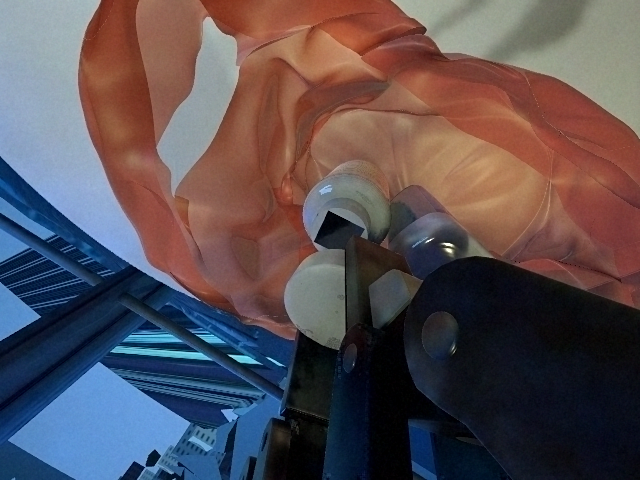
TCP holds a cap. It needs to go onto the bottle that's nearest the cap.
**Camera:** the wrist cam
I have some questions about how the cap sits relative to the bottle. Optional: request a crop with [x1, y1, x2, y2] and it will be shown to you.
[250, 200, 430, 380]
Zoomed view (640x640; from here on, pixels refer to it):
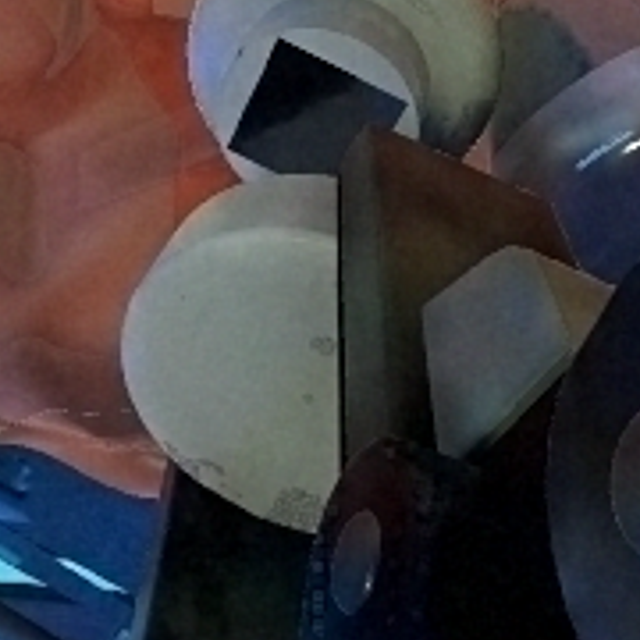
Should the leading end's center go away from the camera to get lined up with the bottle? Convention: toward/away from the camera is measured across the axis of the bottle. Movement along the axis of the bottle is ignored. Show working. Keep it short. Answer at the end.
Leading end at [320, 329], bottle at [313, 126]
Gap along the axis ≈ 35.2 mm
Pushed straight on, it lands at [360, 176]
Its miss has a component of 32.0 px away from the camera
Scale that way ≈ 5.74 px/mm
Offset = 32.0 / 5.74 = 5.6 mm
Final answer: no
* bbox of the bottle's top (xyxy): [216, 29, 417, 214]
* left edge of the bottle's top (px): [215, 94]
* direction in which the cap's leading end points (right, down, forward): [0.28, -0.42, 0.86]
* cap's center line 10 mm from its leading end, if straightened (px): [303, 394]
